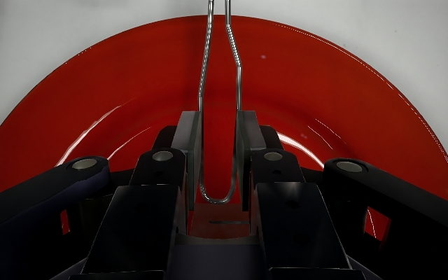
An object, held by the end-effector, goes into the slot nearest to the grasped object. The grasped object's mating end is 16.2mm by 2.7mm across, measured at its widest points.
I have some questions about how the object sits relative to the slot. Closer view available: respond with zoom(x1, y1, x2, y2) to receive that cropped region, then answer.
zoom(100, 70, 310, 280)
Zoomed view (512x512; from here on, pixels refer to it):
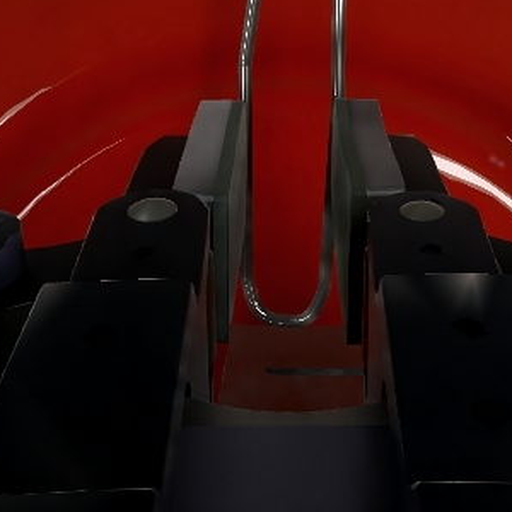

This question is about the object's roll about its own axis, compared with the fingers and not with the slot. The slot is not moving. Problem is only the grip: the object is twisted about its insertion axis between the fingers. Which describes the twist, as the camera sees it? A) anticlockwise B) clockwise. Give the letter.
B

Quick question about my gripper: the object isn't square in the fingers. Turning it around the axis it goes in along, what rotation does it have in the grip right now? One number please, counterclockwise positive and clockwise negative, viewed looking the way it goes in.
-14.8°

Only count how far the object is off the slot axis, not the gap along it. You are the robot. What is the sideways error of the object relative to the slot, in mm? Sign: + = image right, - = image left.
-6 mm

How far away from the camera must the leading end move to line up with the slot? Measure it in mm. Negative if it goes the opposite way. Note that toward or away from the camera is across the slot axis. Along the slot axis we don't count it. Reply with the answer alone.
-8

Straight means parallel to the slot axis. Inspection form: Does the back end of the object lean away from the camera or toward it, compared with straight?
The back end leans 10.0° toward the camera.

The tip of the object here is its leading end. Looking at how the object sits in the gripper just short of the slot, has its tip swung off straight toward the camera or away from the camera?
Its tip has swung 10.0° away from the camera.

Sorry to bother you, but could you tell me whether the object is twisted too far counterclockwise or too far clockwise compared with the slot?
Clockwise

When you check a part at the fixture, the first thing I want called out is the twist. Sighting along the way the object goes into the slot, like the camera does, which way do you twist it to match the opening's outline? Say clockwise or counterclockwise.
counterclockwise

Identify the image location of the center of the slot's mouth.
(317, 371)

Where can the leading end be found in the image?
(283, 326)

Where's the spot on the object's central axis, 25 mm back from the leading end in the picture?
(286, 185)

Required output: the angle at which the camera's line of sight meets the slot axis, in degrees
71.6

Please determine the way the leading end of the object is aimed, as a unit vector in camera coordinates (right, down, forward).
[-0.03, 0.96, 0.26]

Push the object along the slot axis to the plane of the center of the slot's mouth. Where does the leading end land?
(282, 356)
